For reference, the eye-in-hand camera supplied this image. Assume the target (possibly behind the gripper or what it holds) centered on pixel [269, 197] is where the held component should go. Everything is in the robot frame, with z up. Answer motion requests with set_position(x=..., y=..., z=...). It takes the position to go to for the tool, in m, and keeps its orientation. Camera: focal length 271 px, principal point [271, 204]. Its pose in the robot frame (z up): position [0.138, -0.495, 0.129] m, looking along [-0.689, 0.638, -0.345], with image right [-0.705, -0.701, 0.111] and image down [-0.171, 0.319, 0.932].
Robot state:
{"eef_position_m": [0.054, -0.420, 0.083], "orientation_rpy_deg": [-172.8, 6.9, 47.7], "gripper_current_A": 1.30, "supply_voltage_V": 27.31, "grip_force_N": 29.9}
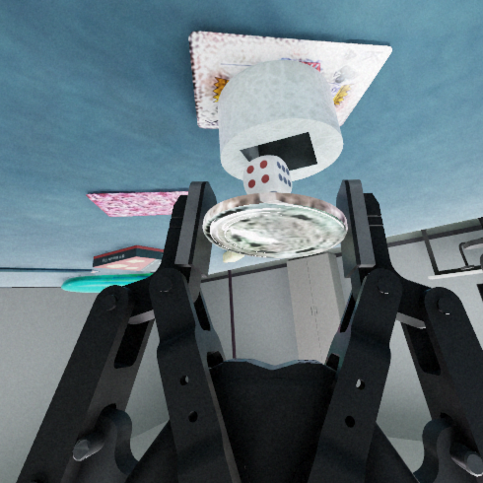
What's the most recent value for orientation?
[-172.8, 6.9, 47.7]
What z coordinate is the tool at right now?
0.083 m
